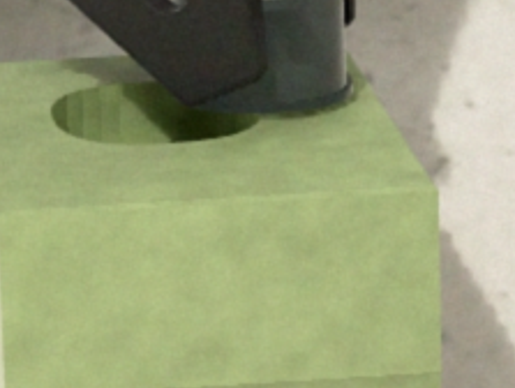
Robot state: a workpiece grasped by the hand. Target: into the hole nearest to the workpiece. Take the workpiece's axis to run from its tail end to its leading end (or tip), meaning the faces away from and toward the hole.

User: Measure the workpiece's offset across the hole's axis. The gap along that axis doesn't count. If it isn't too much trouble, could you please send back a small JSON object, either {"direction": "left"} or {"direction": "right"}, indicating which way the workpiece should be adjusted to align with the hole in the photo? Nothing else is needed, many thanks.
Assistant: {"direction": "left"}

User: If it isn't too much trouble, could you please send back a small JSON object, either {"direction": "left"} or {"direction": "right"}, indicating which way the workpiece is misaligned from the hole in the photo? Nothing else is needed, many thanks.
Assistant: {"direction": "right"}

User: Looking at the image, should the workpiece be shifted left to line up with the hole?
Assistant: Yes

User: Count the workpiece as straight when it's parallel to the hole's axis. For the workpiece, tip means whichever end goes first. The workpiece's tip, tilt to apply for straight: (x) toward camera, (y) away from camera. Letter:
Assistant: y

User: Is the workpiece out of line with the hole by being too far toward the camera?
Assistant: No

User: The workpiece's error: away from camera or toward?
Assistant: Away from the camera.

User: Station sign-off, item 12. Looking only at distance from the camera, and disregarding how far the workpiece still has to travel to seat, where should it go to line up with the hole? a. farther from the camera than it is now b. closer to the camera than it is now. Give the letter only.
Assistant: b
